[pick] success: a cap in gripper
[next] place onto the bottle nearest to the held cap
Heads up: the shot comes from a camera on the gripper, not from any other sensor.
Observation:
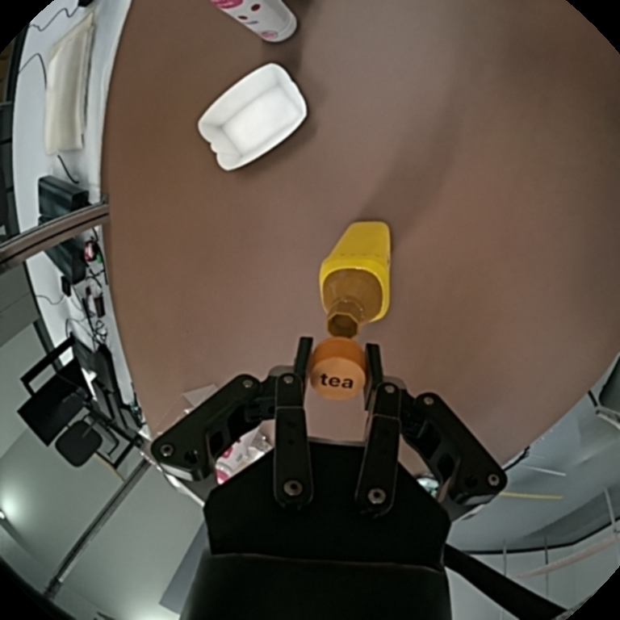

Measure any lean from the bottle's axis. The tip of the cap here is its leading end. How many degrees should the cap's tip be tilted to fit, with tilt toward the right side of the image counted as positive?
9°

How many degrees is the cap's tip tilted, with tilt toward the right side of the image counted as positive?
-9°

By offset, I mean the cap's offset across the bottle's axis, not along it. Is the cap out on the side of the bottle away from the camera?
No

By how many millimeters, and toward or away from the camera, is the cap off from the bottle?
3.2 mm toward the camera.

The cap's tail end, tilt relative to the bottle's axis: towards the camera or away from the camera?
Towards

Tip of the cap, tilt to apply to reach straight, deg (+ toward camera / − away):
5°

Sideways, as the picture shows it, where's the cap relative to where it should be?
Too far right

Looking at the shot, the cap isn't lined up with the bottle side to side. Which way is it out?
Right
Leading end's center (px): [338, 357]
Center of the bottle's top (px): [342, 327]
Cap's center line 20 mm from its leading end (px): [337, 379]
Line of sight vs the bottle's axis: 35°
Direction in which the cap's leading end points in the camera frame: [0.11, -0.46, 0.88]
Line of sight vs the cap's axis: 37°
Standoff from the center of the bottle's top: 35.7 mm
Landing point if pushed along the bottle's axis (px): [348, 325]
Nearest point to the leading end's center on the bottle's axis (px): [331, 359]
